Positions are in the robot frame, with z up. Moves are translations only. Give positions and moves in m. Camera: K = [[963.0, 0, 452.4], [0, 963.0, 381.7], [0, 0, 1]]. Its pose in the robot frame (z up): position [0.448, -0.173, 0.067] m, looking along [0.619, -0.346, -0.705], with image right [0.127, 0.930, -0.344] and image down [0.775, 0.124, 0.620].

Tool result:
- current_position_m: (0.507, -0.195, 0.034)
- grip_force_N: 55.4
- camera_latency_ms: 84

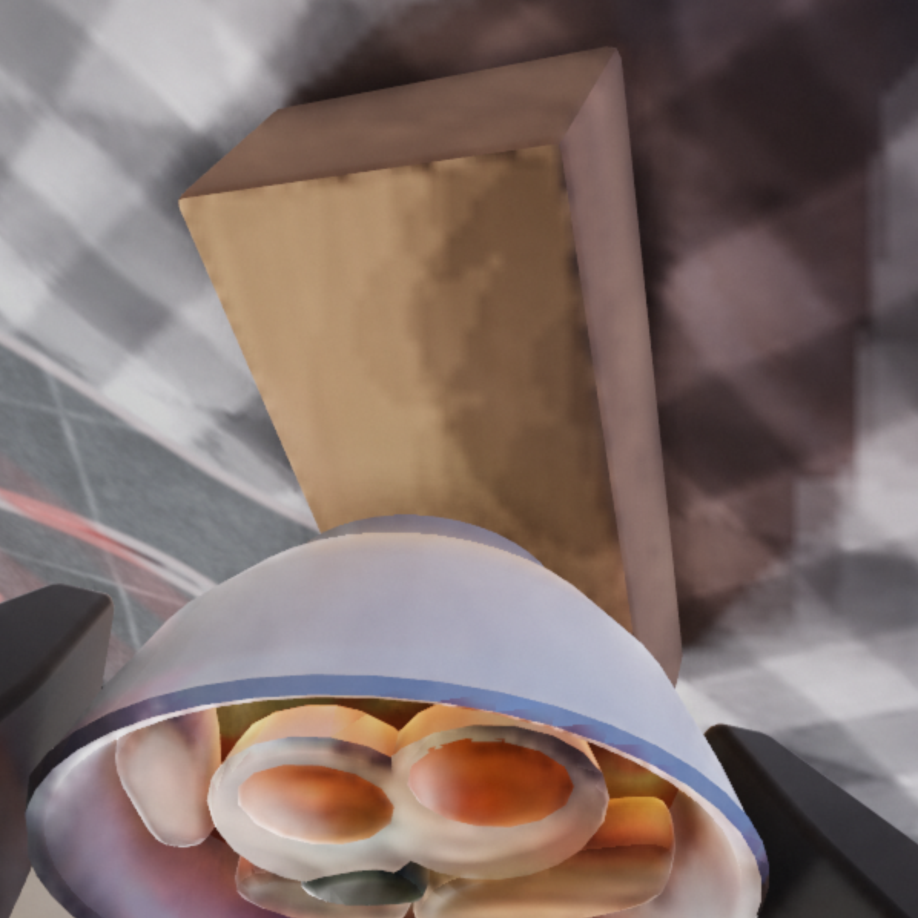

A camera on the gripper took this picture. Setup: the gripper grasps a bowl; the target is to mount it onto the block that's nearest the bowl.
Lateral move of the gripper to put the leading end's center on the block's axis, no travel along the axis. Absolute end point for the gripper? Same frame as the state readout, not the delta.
(0.507, -0.195, 0.034)

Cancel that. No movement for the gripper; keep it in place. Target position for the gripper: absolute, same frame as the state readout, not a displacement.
(0.507, -0.195, 0.034)
